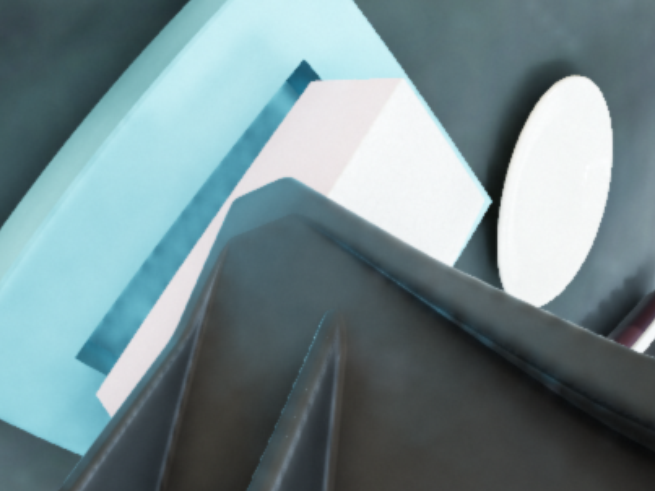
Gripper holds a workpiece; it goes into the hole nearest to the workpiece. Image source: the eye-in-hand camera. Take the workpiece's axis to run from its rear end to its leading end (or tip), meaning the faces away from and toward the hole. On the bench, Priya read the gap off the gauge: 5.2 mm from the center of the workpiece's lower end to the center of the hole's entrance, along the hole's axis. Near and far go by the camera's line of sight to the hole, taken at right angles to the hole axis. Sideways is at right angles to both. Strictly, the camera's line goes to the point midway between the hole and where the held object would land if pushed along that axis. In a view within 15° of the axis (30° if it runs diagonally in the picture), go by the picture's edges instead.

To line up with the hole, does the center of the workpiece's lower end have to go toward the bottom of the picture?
No
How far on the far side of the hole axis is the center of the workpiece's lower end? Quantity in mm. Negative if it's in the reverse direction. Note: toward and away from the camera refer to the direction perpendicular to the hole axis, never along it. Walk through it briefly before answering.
Leading end at (268, 278), hole at (253, 255)
Gap along the axis ≈ 5.2 mm
Pushed straight in, it lands at (254, 269)
Its miss has a component of 9.1 px further from the camera
Scale that way ≈ 4.17 px/mm
Offset = 9.1 / 4.17 = 2.2 mm
=> 2.2
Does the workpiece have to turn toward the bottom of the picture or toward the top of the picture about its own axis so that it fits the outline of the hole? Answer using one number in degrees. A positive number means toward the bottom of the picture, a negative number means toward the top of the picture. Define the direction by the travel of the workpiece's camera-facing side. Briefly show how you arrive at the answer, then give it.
Across its leading end, its midline runs from (169, 429) to (358, 137)
Matched to the hole, that would run from (171, 429) to (358, 136)
So it's rolled about 0°
=> 0
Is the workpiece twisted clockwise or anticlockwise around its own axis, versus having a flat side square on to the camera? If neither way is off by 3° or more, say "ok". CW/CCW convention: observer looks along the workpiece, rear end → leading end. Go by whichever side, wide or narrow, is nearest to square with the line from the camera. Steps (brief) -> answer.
Across its leading end, its midline runs from (169, 429) to (358, 137)
Square to the camera, that would run from (195, 437) to (341, 120)
So it's rolled about 10° clockwise
=> Clockwise
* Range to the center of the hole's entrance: 10.4 cm
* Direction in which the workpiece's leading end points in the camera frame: [-0.65, -0.08, 0.75]
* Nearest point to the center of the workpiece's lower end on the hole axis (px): (266, 264)
